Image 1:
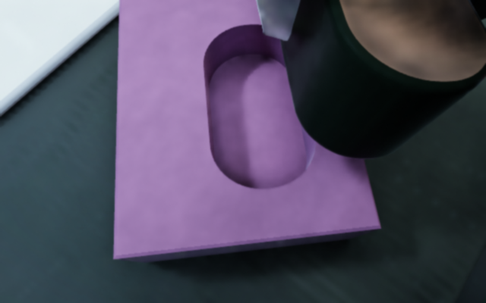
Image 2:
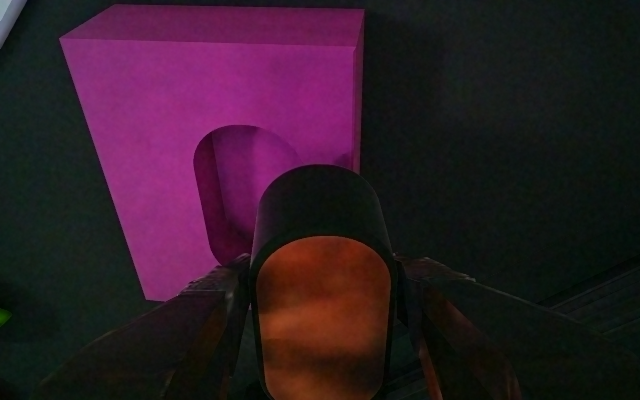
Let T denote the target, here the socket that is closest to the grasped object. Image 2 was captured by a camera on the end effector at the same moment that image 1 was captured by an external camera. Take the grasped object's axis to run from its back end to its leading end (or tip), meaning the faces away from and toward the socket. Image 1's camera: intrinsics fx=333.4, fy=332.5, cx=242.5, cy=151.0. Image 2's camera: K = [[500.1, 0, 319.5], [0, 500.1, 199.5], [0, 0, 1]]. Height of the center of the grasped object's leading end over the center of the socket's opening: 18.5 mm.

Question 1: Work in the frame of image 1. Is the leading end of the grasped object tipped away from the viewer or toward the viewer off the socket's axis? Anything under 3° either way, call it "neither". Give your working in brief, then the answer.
Leading end at [337, 65]
20 mm back along its center line: [366, 17]
If it were straight, that would be at [355, 22]
The difference has a component of 8.6 px away from the viewer
At about 2.91 px/mm, that's 8.6 / 2.91 = 3.0 mm
Its back end leans asin(3.0 / 20) = 9° that way, so its leading end points toward the viewer
Final answer: Toward
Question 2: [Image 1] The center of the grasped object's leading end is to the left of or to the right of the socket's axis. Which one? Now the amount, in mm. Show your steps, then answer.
Leading end at [337, 65], socket at [256, 98]
Gap along the axis ≈ 18.5 mm
Pushed straight in, it lands at [325, 94]
Its miss has a component of 65.6 px to the right
Scale that way ≈ 2.66 px/mm
Offset = 65.6 / 2.66 = 24.7 mm
Final answer: 24.7 mm right
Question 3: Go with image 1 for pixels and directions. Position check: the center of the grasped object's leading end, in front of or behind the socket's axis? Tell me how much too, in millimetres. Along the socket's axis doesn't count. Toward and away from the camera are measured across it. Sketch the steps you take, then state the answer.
Image 1: leading end at [337, 65], socket at [256, 98]
Image 2: leading end at [319, 257], socket at [254, 213]
Let g be the gap along the axis, d the offset away from image 1's camera, and s the offset to the right in image 1
s ≈ 24.7 mm
In image 1 it looks 11.6 mm out along the axis: 0.49 g + 0.86 d - 0.17 s = 11.6
In image 2 it looks 5.7 mm out along the axis: 0.66 g - 0.75 d - 0.02 s = 5.7
Solving: g = 18.4 mm, d = 7.9 mm
Final answer: 7.9 mm behind
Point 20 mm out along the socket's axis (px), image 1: [258, 68]
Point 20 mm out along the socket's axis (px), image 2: [239, 251]
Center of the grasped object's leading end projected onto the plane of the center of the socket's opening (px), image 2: [326, 221]
